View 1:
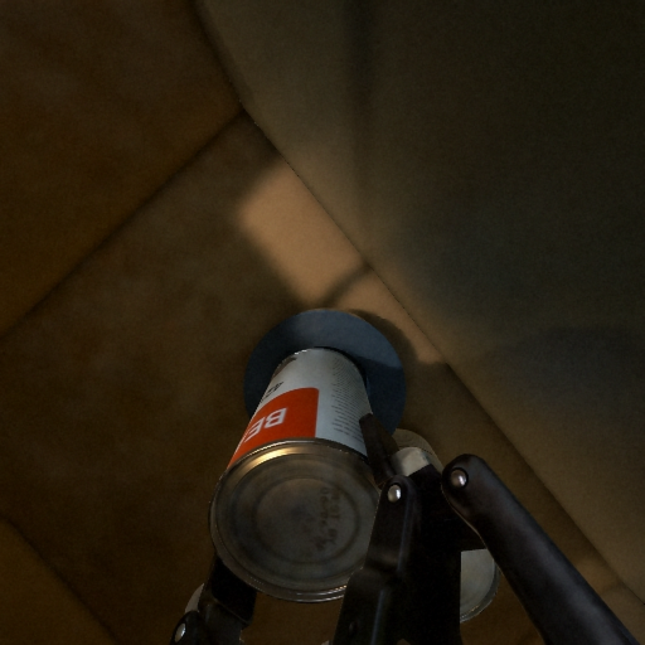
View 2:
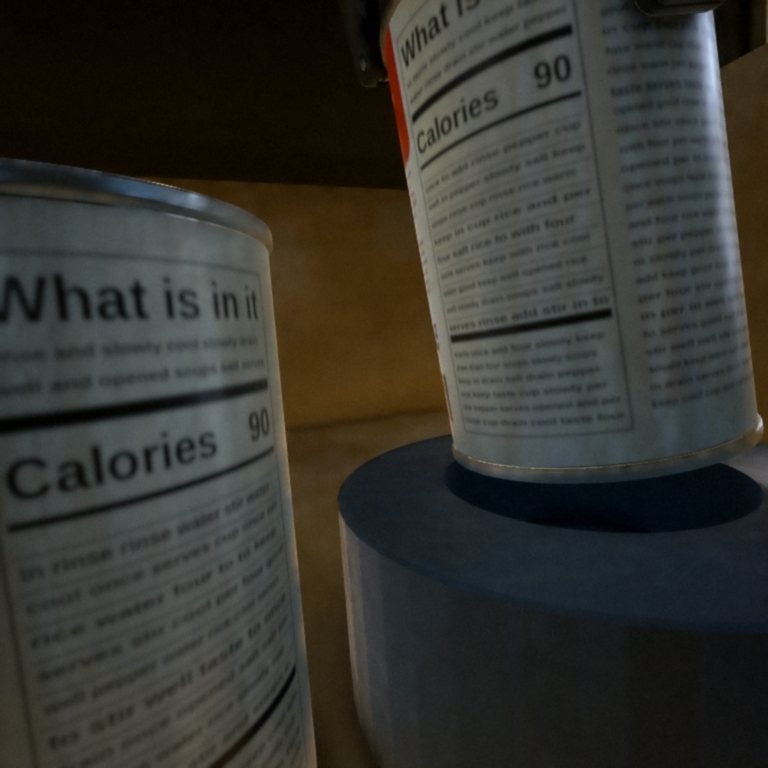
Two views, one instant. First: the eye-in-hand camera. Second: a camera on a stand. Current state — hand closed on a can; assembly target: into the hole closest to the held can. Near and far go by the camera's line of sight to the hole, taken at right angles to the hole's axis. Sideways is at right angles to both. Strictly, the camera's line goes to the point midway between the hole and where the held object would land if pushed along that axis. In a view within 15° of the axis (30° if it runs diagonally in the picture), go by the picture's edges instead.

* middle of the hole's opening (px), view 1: [323, 392]
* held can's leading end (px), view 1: [317, 393]
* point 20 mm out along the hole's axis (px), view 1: [321, 401]
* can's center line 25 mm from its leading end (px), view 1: [315, 410]
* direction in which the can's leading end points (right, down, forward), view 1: [0.02, -0.20, 0.98]
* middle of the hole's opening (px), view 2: [583, 473]
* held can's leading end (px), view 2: [588, 434]
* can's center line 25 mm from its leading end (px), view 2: [575, 345]
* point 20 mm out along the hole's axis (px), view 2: [581, 400]
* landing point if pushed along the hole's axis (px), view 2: [589, 468]
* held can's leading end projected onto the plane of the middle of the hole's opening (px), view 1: [318, 389]

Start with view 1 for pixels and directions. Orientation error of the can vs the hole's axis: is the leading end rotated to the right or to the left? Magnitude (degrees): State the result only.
3° left

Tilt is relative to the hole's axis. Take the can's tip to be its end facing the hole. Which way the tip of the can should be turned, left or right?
It should be turned to the right.

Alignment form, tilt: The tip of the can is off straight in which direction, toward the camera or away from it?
The tip is off straight by 6° toward the camera.

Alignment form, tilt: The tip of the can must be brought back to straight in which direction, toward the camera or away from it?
The tip must be brought back 6° away from the camera.

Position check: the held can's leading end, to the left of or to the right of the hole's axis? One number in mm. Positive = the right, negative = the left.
-4.5

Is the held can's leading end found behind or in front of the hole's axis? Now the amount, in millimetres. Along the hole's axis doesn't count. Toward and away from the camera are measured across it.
1.2 mm in front
